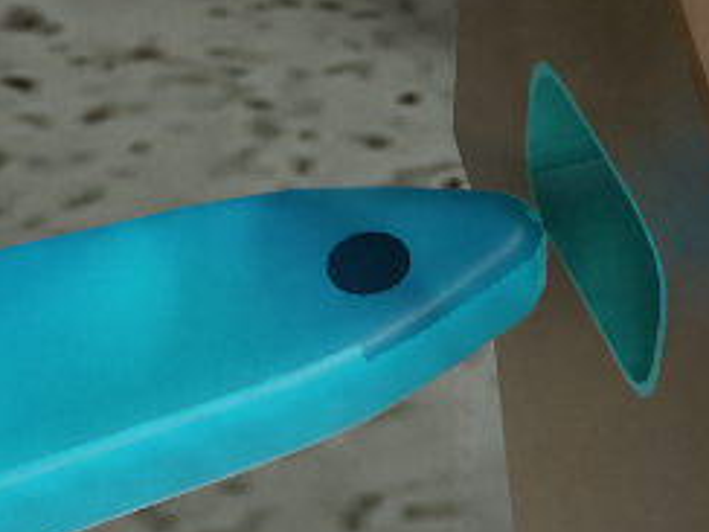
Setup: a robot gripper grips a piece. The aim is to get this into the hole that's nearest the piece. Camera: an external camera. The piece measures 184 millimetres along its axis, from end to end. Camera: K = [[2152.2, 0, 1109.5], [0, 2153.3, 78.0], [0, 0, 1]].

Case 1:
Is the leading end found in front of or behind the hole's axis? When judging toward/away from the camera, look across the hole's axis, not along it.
Behind

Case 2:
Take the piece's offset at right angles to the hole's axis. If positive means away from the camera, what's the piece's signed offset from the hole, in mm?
+2 mm

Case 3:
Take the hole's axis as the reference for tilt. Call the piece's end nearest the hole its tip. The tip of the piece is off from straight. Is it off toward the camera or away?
toward

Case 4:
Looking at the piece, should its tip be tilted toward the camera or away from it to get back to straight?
away
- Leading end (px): (543, 243)
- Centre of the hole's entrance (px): (591, 225)
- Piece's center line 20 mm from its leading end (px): (228, 331)
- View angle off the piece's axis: 75°
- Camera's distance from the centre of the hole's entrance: 14.6 cm
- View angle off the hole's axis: 72°
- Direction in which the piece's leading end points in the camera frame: [0.83, -0.23, 0.50]
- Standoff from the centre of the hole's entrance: 3 mm
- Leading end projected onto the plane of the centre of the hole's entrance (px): (583, 232)
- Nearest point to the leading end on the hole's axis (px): (550, 236)
